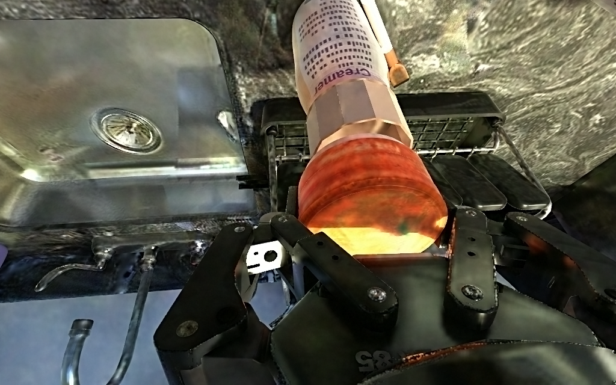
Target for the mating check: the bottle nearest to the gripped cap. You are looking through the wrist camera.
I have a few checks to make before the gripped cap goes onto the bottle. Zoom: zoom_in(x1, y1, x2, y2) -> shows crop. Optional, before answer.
zoom_in(260, 20, 510, 270)
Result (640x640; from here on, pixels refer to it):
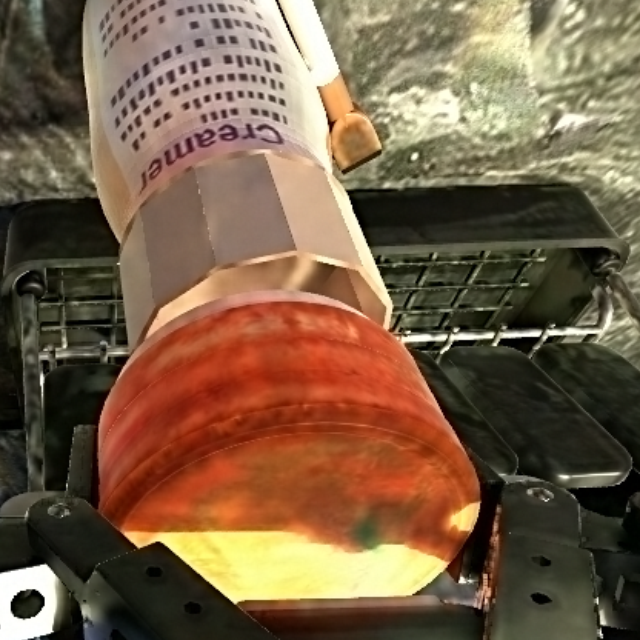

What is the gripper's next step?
Tilt the gripped cap's back end 11 degrees farther from the camera, pivoting on its leading end. Move the gripped cap 5 mm right and 4 mm farther from the camera. Then slide it straight on.

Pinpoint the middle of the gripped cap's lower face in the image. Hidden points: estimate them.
[251, 412]

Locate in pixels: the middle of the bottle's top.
[259, 353]

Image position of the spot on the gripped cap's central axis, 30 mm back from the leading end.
[275, 516]

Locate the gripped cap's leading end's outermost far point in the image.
[274, 498]

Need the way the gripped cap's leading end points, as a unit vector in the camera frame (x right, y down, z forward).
[-0.02, -0.72, 0.69]

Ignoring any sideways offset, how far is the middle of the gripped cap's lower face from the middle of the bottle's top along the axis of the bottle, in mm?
20 mm

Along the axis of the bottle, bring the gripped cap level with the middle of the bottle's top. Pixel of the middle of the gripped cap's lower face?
[236, 347]

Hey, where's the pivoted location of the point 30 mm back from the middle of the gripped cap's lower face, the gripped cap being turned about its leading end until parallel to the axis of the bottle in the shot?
[279, 529]
